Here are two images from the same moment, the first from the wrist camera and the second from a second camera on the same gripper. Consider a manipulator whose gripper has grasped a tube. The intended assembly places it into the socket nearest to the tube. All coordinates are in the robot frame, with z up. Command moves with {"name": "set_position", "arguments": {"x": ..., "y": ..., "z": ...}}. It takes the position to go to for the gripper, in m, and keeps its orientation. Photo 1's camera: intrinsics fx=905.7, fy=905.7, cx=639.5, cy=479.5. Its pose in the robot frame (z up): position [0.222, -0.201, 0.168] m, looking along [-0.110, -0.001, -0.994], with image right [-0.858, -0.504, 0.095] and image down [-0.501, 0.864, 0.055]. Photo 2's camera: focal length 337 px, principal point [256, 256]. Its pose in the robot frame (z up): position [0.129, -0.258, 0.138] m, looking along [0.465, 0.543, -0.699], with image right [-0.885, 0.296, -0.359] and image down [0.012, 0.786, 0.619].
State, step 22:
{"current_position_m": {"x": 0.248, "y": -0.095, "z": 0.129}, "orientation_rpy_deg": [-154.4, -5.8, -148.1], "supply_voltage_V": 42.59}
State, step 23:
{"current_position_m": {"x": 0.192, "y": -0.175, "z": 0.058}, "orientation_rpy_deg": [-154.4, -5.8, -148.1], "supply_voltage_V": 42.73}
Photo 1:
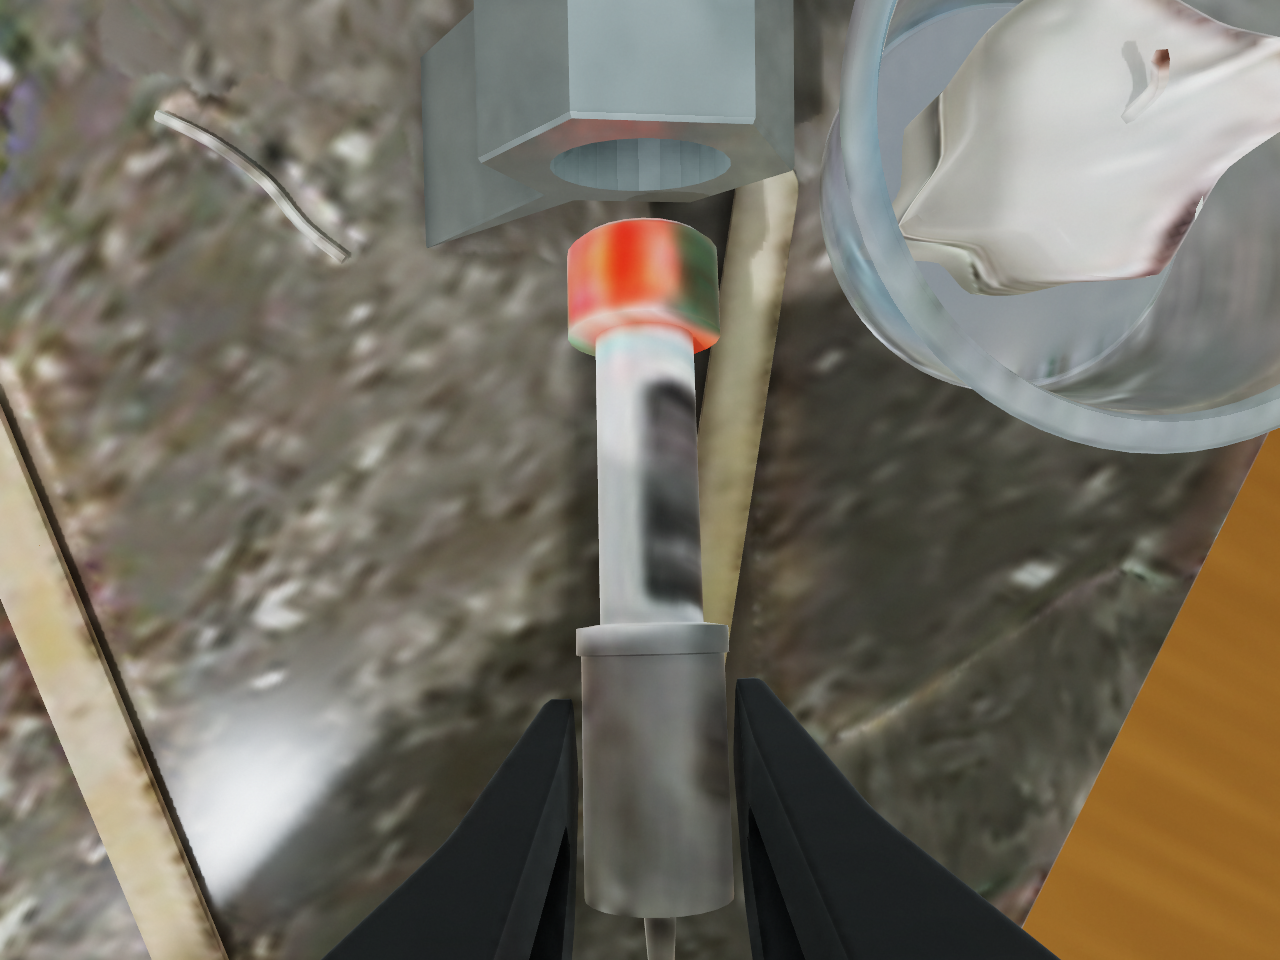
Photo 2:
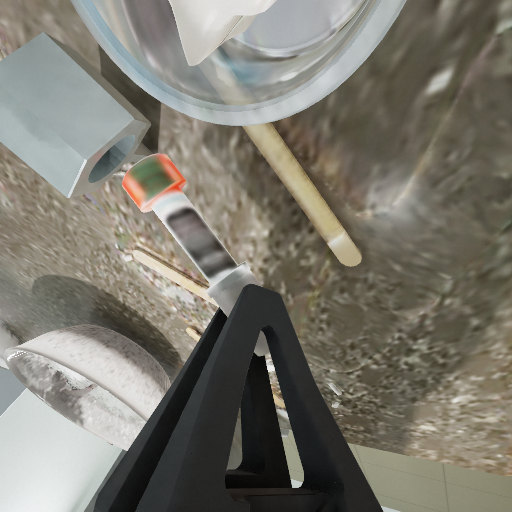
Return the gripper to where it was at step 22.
{"name": "set_position", "arguments": {"x": 0.248, "y": -0.095, "z": 0.129}}
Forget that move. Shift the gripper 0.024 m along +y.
{"name": "set_position", "arguments": {"x": 0.192, "y": -0.151, "z": 0.058}}
